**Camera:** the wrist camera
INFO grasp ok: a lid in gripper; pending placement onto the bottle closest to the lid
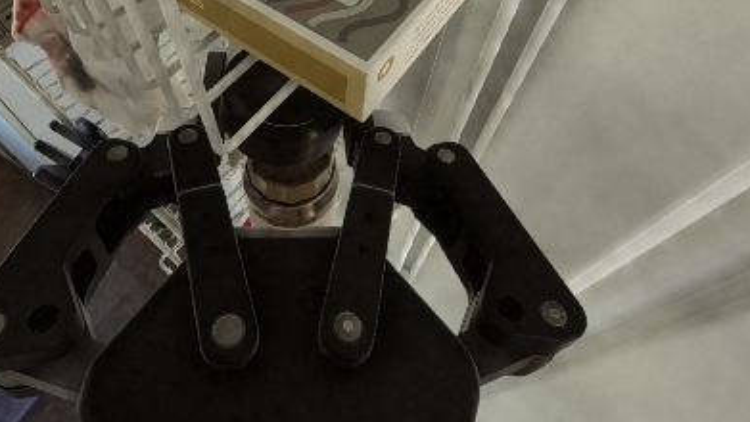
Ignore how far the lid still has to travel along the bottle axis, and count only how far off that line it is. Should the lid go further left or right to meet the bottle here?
right

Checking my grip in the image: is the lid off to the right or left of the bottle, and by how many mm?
Left, 1 mm

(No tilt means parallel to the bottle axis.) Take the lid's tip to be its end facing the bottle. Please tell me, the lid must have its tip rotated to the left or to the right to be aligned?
To the right.

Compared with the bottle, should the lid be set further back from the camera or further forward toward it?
Further back

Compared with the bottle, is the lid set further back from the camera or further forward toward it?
Further forward

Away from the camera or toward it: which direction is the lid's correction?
Away from the camera.
